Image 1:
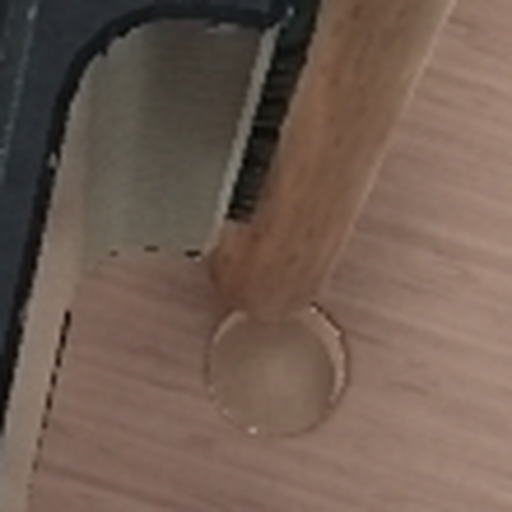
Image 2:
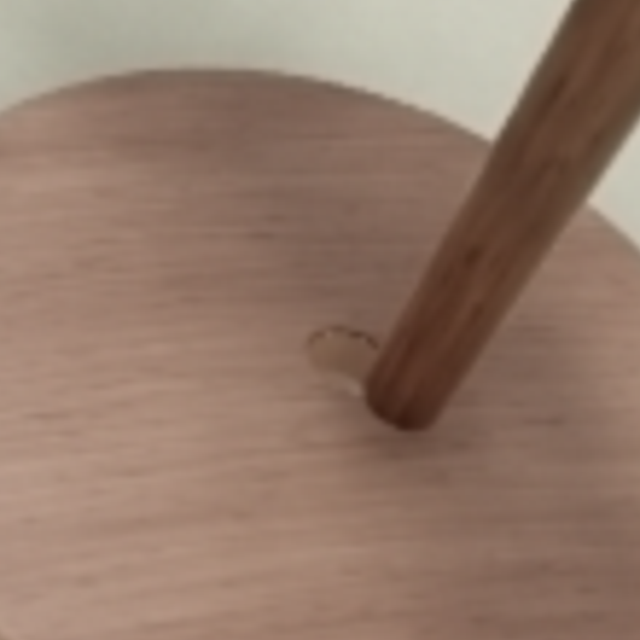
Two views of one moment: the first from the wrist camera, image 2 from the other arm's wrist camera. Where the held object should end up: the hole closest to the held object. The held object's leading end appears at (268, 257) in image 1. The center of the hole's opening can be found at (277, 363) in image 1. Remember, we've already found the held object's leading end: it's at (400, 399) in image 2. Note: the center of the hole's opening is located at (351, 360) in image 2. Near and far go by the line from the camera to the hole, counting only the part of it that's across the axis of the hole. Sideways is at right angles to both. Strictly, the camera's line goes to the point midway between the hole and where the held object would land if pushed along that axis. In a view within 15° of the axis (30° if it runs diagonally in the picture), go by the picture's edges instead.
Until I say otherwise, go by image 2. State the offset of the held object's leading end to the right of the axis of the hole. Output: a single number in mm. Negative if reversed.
8.6
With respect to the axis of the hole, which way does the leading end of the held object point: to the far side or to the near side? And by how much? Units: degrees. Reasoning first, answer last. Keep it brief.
If it were straight, the held object would be seen about 45° from end-on
It's seen about 41° from end-on
Its back end leans 45 - 41 = 4° to the near side, so its leading end points to the far side
Answer: Far side, 4°
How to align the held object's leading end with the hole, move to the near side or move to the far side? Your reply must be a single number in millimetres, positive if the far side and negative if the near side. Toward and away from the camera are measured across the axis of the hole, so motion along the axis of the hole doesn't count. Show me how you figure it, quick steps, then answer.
Leading end at (400, 399), hole at (351, 360)
Gap along the axis ≈ 1.5 mm
Pushed straight in, it lands at (397, 405)
Its miss has a component of 20.8 px to the near side
Scale that way ≈ 4.67 px/mm
Offset = 20.8 / 4.67 = 4.5 mm
Answer: 4.5
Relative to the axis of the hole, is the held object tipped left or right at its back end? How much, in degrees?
Right, 3°
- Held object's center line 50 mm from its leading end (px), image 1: (330, 81)
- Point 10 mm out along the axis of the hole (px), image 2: (370, 316)
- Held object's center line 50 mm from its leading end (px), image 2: (538, 172)
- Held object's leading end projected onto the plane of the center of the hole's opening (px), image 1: (267, 260)
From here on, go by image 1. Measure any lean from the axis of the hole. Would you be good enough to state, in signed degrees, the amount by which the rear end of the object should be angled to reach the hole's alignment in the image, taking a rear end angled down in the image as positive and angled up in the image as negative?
+4°
